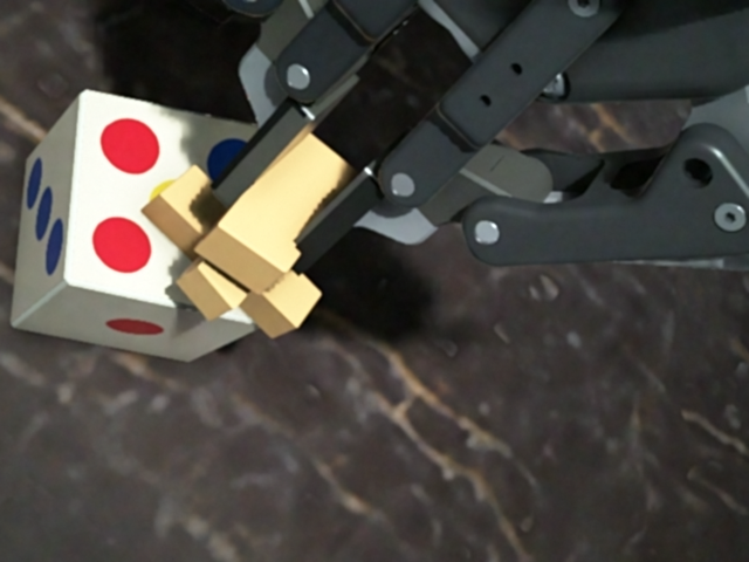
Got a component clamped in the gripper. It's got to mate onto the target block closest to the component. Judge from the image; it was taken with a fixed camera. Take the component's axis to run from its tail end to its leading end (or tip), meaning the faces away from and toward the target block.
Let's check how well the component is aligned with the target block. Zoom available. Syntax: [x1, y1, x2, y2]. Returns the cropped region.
[120, 120, 380, 380]
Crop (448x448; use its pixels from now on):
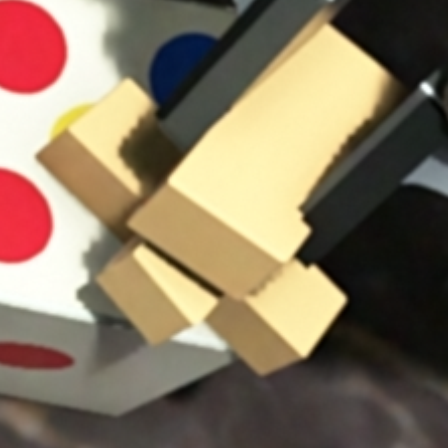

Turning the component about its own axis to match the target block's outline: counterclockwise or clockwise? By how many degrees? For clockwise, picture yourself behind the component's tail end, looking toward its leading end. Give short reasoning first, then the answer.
Across its leading end, its midline runs from x=198, y=135 to x=299, y=221
Matched to the target block, that would run from x=200, y=132 to x=297, y=224
So it's rolled about 3° counterclockwise
Final answer: Clockwise, 3 degrees

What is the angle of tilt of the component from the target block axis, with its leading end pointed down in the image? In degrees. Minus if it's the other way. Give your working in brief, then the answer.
Leading end at x=249, y=178
10 mm back along its center line: x=280, y=149
If it were straight, that would be at x=281, y=158
The difference has a component of 9.1 px up in the image
At about 7.2 px/mm, that's 9.1 / 7.2 = 1.3 mm
Its tail end leans asin(1.3 / 10) = 7° that way, so its leading end points down in the image
Final answer: 7

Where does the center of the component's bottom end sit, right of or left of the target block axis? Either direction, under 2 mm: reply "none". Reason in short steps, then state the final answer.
Leading end at x=249, y=178, target block at x=257, y=189
Gap along the axis ≈ 2.8 mm
Pushed straight on, it lands at x=240, y=184
Its miss has a component of 17.2 px left
Scale that way ≈ 6.77 px/mm
Offset = 17.2 / 6.77 = 2.5 mm
Final answer: Left

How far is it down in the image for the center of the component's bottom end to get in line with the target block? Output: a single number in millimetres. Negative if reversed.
0.4

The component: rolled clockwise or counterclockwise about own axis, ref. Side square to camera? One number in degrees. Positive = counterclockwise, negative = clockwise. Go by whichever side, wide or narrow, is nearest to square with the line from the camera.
7
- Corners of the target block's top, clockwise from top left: x=312, y=62, x=375, y=129, x=198, y=326, x=128, y=256
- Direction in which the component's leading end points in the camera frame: [-0.49, 0.35, 0.80]
